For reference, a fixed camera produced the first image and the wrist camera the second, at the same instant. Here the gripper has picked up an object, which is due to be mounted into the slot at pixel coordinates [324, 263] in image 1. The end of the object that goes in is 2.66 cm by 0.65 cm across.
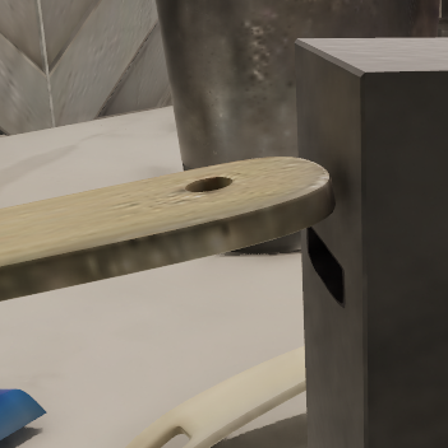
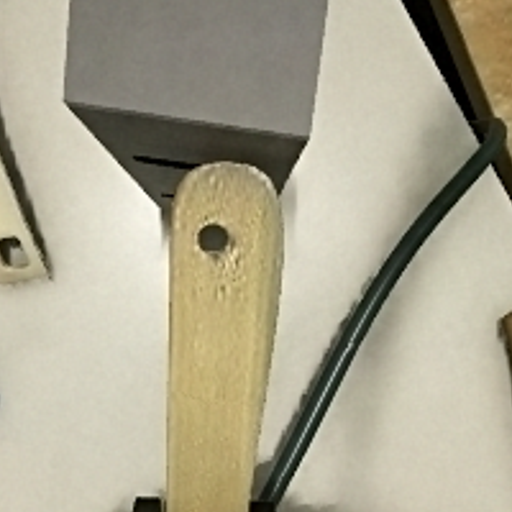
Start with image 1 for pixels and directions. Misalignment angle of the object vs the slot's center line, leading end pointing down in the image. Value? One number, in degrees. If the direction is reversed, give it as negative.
-9
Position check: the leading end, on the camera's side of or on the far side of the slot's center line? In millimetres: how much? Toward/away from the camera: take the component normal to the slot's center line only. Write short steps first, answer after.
Image 1: leading end at [327, 182], slot at [324, 263]
Image 2: leading end at [230, 162], slot at [190, 166]
Let g be the gap along the axis, d the offset away from image 1's camera, and s the offset downward in image 1
s ≈ -13.9 mm
In image 1 it looks -1.8 mm out along the axis: 0.98 g + 0.2 d + 0.01 s = -1.8
In image 2 it looks 9.3 mm across the axis (right is positive): -0.92 d + 0.4 s = 9.3
Solving: g = 1.6 mm, d = -16.2 mm
Answer: 16.2 mm to the camera's side
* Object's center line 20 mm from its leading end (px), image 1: [203, 211]
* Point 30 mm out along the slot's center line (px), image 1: [148, 281]
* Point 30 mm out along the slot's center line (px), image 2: [179, 277]
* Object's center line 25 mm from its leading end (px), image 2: [225, 268]
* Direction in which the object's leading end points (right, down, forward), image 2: [0.07, -0.96, -0.28]
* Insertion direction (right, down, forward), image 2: [0.12, -0.98, -0.13]
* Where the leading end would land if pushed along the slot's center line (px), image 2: [231, 155]
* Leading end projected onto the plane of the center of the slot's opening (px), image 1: [337, 182]
